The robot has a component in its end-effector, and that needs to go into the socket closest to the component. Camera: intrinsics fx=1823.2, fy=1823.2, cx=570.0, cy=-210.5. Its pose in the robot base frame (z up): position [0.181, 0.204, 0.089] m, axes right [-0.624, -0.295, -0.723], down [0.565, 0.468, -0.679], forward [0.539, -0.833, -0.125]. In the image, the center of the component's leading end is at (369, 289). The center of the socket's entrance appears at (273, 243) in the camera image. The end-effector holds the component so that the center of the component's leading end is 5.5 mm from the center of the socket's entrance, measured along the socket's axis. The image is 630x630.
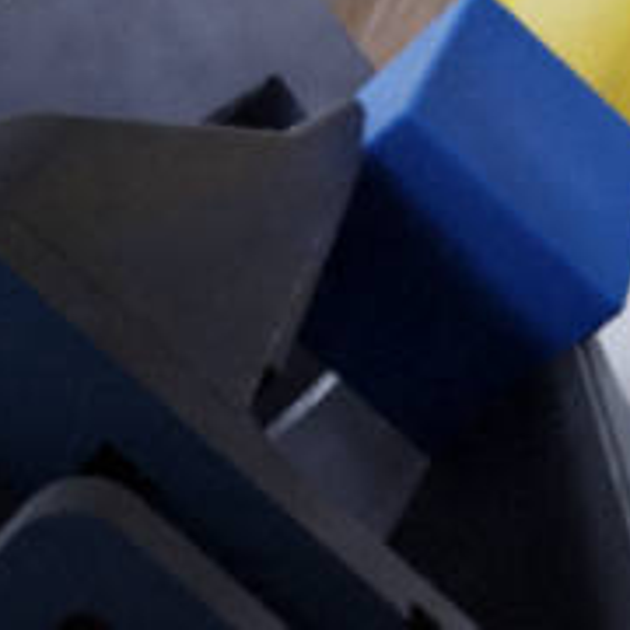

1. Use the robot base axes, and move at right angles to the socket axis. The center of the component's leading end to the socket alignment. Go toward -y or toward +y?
-y

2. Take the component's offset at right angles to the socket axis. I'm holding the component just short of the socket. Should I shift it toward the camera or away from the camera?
I should shift it toward the camera.

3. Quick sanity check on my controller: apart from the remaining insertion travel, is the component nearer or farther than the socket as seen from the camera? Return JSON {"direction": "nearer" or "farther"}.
{"direction": "farther"}

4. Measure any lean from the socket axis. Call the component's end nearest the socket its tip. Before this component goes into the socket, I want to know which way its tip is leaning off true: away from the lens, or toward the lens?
Toward the lens

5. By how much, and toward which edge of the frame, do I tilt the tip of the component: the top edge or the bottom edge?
3.4° toward the top edge

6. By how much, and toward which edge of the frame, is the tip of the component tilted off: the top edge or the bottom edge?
3.4° toward the bottom edge

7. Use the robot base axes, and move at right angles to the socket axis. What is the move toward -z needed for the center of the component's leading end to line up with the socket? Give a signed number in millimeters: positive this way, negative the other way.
-9.1

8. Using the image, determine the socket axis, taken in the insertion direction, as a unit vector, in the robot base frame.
[1.00, 0.00, 0.00]

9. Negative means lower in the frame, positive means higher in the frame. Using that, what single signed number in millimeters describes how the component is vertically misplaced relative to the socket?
-9.1 mm

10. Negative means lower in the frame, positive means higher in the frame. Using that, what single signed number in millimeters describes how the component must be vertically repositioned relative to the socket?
+9.1 mm

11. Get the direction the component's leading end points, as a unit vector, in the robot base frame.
[0.98, 0.19, 0.00]

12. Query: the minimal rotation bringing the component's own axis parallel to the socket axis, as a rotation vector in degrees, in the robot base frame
[0, 0, -11]

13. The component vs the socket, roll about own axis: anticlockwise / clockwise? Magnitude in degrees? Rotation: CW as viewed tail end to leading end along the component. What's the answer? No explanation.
anticlockwise, 13.9°

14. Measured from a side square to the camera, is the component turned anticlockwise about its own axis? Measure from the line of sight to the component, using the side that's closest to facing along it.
yes

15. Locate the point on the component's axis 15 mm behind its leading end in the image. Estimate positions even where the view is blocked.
(471, 200)

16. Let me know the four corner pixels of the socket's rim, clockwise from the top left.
(87, 193), (275, 72), (438, 289), (270, 442)

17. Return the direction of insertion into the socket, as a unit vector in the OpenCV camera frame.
[-0.62, 0.57, 0.54]

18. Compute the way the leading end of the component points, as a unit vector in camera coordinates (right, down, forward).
[-0.67, 0.65, 0.37]

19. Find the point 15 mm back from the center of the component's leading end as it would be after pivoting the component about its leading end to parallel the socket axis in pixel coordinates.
(462, 220)

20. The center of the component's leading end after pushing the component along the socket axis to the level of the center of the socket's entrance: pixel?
(338, 313)
